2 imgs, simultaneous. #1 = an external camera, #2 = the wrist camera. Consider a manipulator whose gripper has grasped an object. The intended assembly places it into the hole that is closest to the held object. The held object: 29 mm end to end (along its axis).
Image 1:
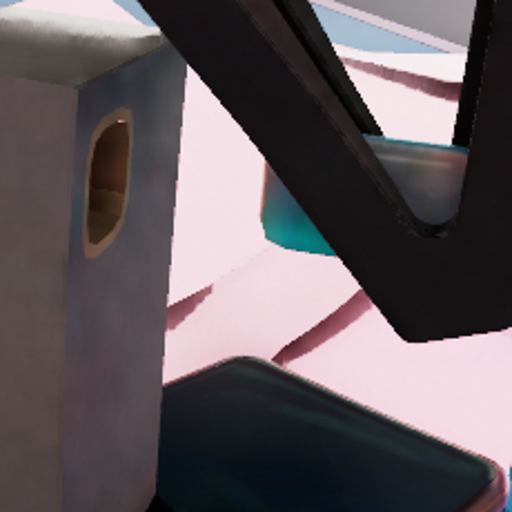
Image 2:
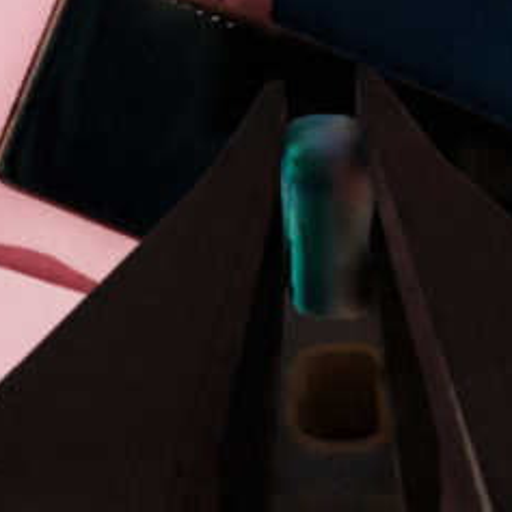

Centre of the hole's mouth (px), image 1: [108, 181]
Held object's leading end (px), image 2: [331, 292]
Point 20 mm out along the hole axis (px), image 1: [252, 206]
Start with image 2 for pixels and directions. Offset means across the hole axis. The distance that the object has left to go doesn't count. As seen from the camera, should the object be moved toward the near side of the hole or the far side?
far
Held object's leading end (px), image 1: [267, 182]
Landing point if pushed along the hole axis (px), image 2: [343, 413]
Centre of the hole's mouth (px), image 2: [340, 392]
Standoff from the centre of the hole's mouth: 0.022 m
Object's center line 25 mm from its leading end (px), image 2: [326, 148]
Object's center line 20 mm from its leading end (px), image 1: [420, 205]
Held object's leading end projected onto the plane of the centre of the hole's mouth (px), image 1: [109, 156]
